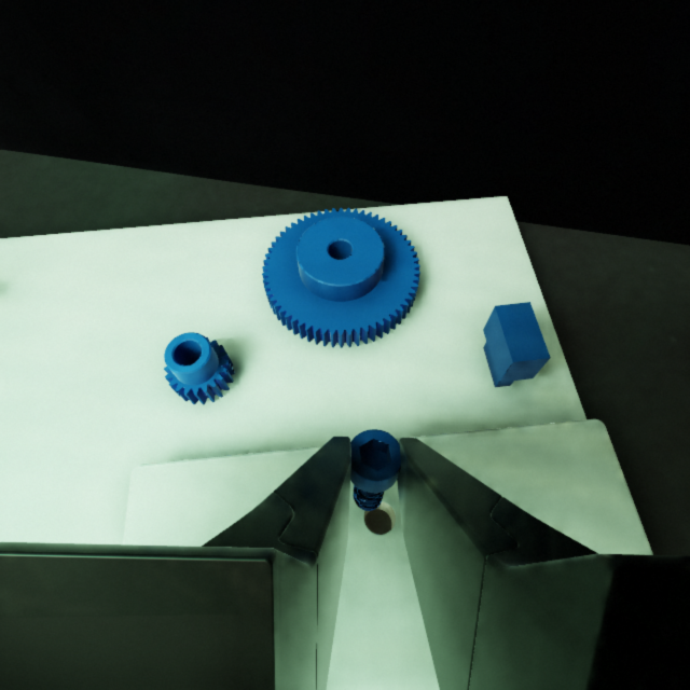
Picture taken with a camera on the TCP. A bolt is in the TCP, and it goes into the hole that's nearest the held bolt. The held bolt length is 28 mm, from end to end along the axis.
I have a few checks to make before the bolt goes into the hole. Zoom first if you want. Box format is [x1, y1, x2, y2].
[290, 430, 420, 560]
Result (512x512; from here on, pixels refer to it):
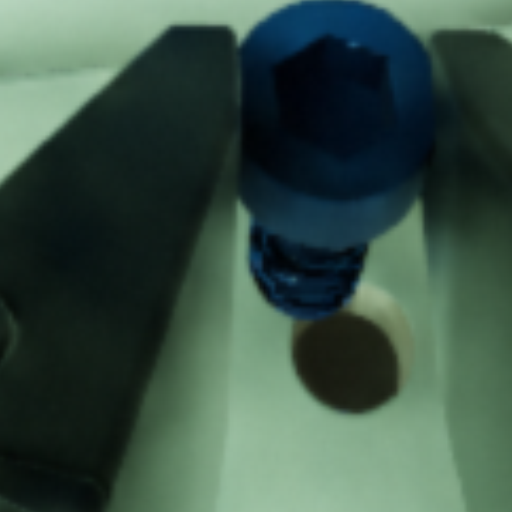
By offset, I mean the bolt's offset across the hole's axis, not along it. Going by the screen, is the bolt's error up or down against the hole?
The error is up on the screen.
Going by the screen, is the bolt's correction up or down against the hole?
The correction is down on the screen.
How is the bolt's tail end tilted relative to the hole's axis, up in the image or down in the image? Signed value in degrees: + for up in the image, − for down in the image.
9
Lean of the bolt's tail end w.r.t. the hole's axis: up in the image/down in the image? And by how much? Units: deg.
9° up
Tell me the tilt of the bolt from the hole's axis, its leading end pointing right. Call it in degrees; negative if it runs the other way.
-2
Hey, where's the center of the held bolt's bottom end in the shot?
(305, 260)
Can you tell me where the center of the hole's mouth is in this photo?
(352, 346)
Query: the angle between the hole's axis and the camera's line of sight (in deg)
8
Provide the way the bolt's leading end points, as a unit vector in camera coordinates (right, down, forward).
[-0.02, 0.60, 0.80]
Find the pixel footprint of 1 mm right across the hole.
13.4
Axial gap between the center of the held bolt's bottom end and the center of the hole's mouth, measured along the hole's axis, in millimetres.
Unclear when looking along the axis: probably 4 to 20 mm. A side view would settle it.
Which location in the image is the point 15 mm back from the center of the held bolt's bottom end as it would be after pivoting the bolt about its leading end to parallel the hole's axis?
(311, 216)
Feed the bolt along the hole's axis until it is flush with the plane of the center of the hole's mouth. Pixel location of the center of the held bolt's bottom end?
(300, 288)
